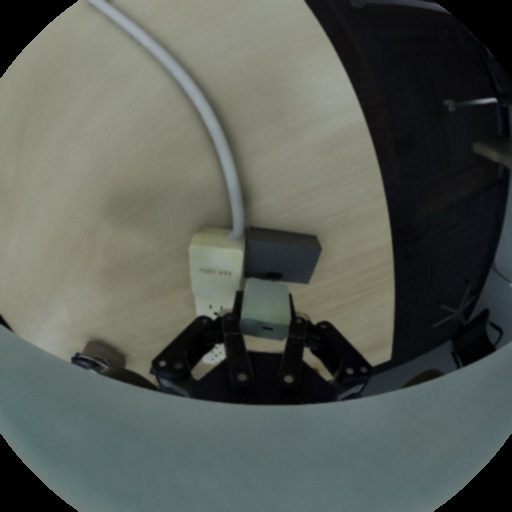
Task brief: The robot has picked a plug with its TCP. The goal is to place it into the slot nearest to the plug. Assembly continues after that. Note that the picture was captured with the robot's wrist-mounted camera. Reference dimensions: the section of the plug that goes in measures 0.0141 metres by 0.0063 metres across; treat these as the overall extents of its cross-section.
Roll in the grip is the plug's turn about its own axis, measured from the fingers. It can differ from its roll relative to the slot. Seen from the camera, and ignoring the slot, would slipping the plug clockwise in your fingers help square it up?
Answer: No
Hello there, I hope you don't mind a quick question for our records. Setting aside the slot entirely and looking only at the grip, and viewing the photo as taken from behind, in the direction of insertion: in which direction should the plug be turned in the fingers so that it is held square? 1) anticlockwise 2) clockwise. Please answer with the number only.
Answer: 1
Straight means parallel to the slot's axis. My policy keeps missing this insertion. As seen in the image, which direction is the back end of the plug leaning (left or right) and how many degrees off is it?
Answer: Left, 2 degrees
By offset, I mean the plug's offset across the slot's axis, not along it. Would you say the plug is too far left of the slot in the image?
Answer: Yes
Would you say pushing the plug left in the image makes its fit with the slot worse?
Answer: Yes
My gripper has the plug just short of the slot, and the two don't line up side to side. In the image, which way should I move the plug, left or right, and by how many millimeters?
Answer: Right, 8.4 mm
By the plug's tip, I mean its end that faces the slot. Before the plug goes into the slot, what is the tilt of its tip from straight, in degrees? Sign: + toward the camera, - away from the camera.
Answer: -4°
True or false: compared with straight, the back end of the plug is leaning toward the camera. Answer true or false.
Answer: true
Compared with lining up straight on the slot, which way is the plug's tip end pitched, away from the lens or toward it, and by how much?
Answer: Away from the lens, 4°
